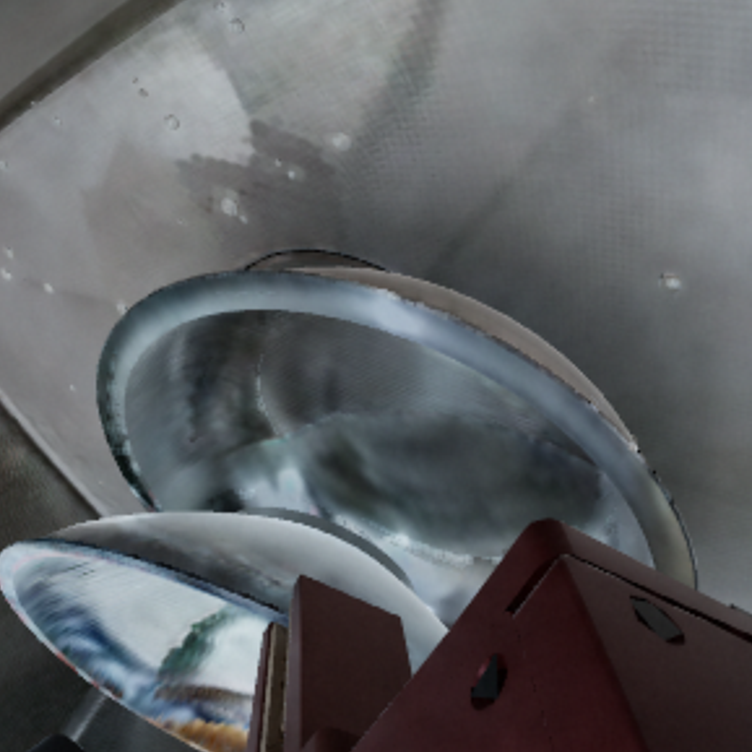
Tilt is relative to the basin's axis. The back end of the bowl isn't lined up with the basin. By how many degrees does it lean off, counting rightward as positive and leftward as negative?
+5°
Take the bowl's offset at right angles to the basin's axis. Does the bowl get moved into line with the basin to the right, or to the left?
right
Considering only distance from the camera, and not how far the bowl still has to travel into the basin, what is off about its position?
It is too close to the camera
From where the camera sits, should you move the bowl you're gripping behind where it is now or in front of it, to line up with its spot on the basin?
Behind
